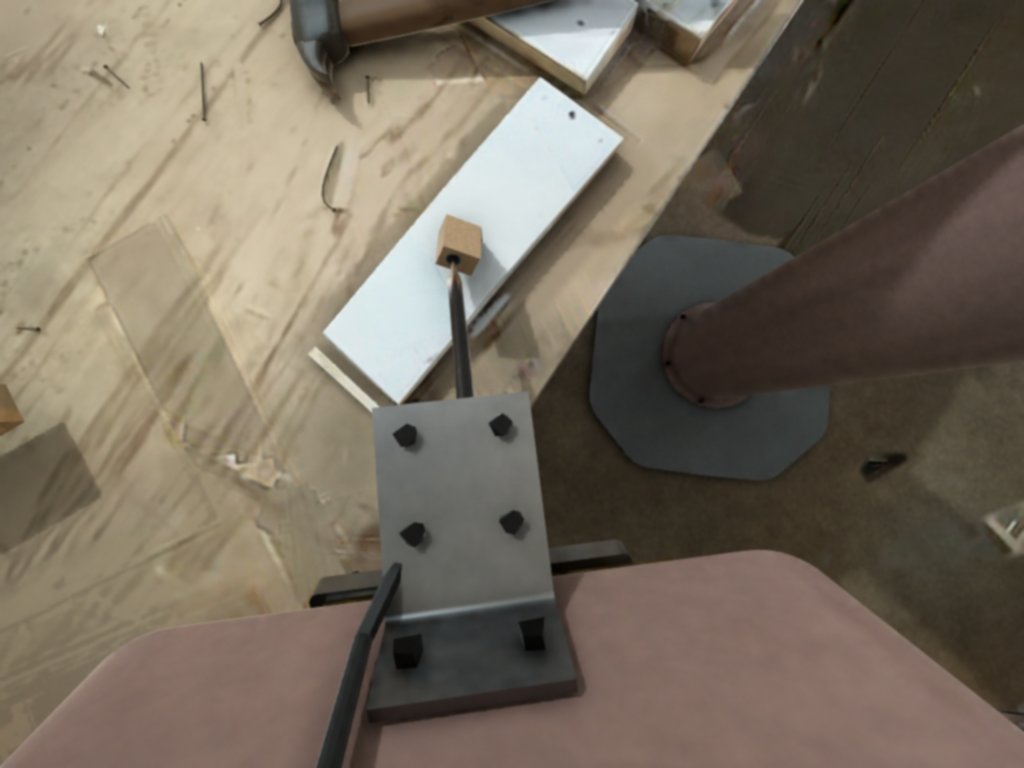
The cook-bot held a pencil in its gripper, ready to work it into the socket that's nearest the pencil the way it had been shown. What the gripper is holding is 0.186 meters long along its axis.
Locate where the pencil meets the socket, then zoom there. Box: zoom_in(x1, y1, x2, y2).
zoom_in(400, 220, 500, 320)
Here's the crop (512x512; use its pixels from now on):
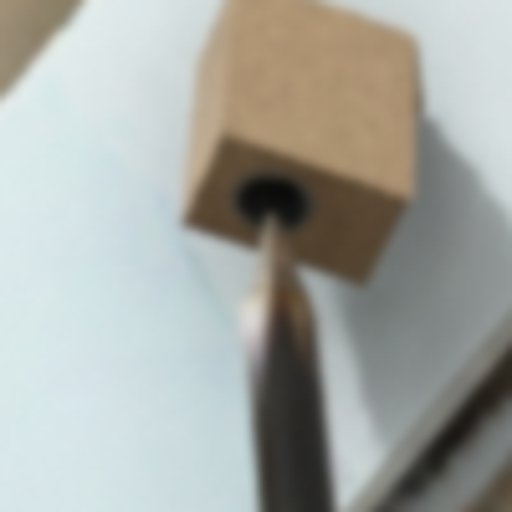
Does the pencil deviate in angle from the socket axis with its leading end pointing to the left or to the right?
Left
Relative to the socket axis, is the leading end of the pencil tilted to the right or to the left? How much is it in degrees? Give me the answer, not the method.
Left, 6°
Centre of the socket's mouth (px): (272,202)
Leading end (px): (272,216)
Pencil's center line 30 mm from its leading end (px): (289,415)
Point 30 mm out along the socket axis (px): (258,403)
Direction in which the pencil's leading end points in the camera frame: [-0.13, -0.78, 0.61]
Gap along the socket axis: 1 mm
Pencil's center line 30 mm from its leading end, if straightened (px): (257,418)
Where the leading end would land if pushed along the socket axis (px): (272,209)
